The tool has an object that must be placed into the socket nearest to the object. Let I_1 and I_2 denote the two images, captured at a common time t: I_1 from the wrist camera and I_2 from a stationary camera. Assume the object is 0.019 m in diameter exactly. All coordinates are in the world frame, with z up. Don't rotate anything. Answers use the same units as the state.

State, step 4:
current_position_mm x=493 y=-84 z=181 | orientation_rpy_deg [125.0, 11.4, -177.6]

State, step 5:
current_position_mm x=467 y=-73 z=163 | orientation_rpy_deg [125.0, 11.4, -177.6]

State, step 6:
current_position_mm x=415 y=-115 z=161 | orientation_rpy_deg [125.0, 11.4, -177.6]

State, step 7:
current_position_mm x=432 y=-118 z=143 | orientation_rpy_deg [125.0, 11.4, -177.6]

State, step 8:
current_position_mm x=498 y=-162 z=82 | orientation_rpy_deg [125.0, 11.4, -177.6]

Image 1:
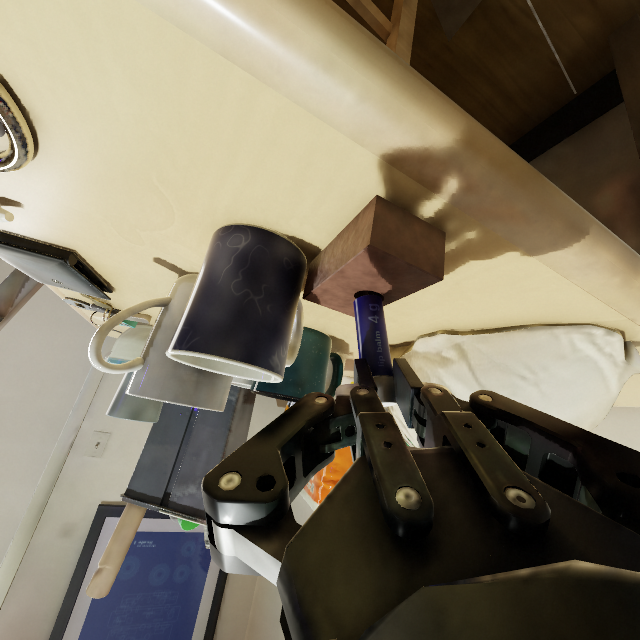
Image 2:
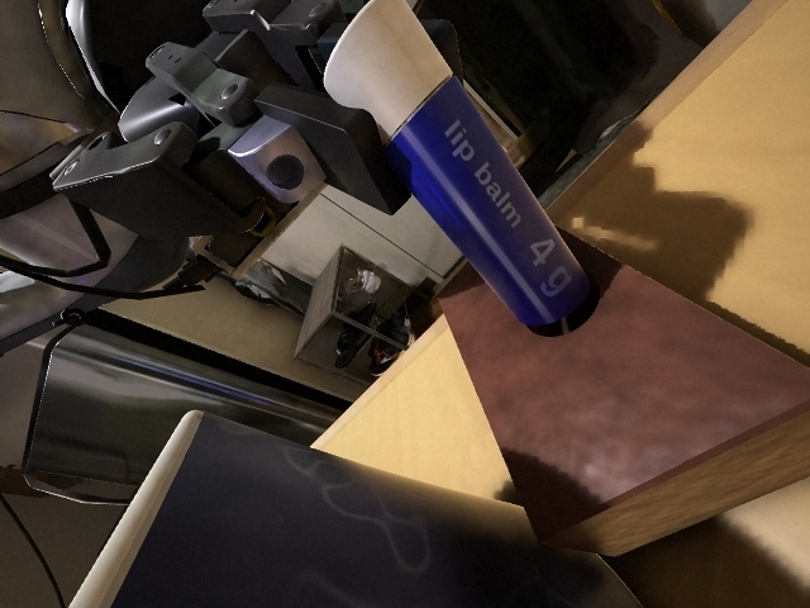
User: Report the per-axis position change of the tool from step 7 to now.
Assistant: x=66 y=-44 z=-61
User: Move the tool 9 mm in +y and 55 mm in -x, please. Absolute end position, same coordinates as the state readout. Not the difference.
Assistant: x=443 y=-153 z=82
